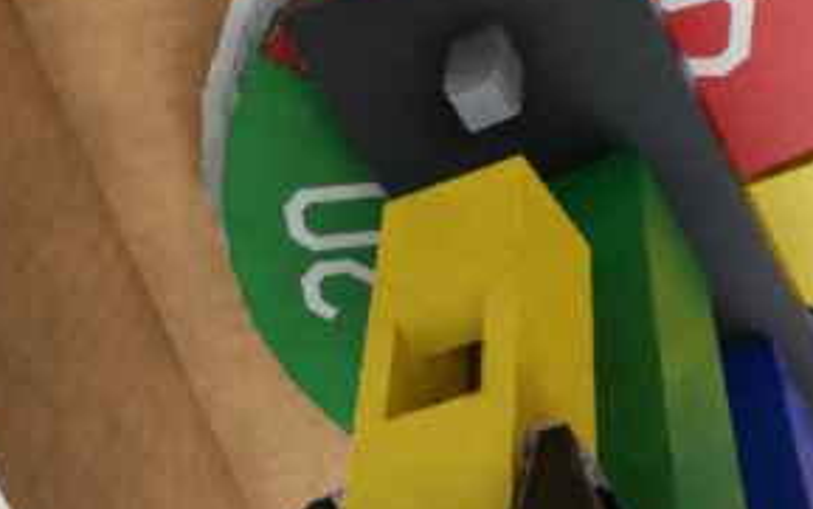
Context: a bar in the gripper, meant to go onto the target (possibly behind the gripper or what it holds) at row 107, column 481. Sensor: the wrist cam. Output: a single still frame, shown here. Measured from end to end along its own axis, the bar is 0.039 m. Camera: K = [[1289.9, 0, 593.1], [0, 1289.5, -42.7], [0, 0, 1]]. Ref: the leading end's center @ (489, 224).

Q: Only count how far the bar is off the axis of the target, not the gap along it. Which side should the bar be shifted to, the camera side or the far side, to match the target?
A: The far side, 1.8 mm.

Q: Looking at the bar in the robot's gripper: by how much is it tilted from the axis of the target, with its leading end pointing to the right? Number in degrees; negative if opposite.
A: -1

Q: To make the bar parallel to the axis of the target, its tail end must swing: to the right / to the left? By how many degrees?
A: Left, 1°

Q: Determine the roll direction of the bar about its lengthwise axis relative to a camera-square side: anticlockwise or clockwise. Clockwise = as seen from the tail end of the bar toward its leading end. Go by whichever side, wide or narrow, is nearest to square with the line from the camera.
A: Anticlockwise

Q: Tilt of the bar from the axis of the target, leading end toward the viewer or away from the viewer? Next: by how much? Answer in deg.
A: Toward, 13°

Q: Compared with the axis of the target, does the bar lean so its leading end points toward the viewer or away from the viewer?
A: Toward

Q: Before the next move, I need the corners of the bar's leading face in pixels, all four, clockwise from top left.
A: (382, 202), (521, 152), (591, 246), (459, 290)

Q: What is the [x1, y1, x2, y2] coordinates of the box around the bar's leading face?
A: [382, 152, 591, 290]

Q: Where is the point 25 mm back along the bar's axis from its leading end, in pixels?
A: (475, 478)

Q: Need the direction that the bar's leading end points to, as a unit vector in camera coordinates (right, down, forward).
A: [-0.02, -0.61, 0.80]

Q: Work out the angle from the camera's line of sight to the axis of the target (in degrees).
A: 31°

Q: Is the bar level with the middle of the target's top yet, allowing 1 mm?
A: No

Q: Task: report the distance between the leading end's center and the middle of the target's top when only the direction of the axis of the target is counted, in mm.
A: 23.6 mm

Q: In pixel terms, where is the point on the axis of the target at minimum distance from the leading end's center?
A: (468, 239)

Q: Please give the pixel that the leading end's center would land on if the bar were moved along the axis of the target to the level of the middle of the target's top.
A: (498, 94)

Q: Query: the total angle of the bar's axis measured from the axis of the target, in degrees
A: 13°
